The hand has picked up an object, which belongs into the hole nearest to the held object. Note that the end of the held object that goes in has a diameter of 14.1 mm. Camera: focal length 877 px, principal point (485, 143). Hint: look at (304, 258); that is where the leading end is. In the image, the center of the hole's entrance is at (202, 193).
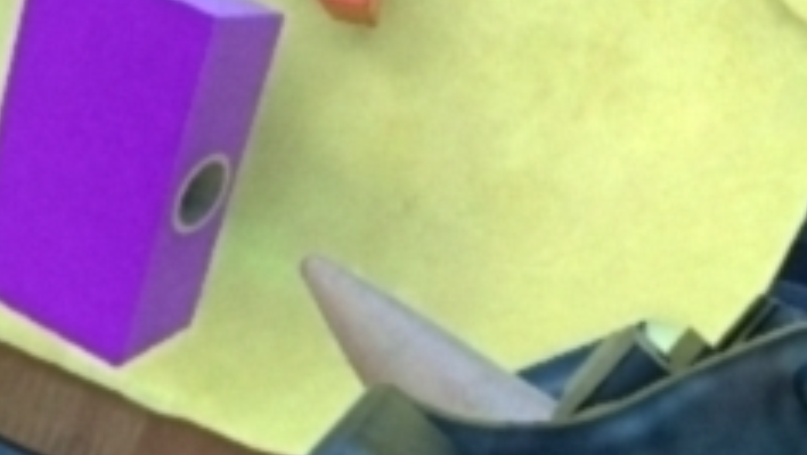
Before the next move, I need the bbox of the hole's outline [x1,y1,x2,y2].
[178, 161, 225, 226]
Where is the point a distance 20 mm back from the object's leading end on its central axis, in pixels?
(372, 329)
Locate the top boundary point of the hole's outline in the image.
(220, 162)
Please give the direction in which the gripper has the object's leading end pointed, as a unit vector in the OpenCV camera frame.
[-0.70, -0.63, 0.33]
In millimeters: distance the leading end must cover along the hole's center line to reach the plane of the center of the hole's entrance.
27.5 mm
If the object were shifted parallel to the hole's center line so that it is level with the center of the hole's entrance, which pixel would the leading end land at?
(189, 200)
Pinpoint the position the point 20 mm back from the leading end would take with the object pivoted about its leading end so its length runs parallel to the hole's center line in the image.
(393, 303)
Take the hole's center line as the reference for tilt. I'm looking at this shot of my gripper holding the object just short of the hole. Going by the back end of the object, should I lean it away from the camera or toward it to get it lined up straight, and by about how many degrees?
Away from the camera, 4.5°
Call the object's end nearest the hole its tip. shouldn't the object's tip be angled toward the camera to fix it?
yes
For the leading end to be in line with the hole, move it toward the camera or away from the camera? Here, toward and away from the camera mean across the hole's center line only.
Away
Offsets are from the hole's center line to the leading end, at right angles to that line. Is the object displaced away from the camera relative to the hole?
No
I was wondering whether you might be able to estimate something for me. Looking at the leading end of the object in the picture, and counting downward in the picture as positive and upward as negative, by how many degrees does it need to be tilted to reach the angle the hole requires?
+17.9°
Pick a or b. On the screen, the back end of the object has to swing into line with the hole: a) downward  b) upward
b
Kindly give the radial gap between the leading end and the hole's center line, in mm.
4.4
